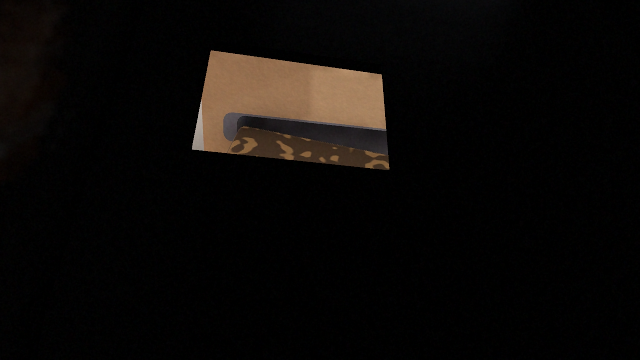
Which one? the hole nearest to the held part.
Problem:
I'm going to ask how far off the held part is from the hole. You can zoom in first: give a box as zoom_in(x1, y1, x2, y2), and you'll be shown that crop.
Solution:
zoom_in(180, 0, 500, 320)
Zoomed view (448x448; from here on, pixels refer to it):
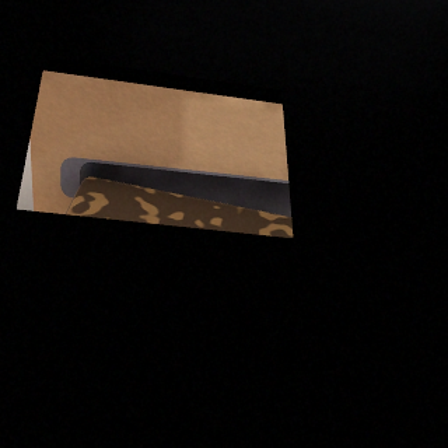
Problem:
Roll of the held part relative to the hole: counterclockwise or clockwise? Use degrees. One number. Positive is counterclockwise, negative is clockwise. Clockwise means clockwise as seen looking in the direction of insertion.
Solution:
0
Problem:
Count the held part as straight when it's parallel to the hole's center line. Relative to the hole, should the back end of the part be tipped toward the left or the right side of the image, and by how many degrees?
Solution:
Toward the right side, 9 degrees
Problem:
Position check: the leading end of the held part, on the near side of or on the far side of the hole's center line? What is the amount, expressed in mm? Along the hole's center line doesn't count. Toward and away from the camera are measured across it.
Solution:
far side, 2 mm
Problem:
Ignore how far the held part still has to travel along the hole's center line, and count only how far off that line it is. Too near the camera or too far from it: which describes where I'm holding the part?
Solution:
Too far from it.
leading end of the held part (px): (201, 209)
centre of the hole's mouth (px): (201, 191)
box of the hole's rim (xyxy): [79, 160, 323, 220]
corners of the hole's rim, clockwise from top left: (79, 160), (323, 187), (312, 220), (79, 196)
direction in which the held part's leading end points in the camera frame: [0.15, -0.65, 0.75]
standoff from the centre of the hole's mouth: 7 mm
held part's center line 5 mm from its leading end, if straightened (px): (201, 219)
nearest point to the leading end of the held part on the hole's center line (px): (201, 204)
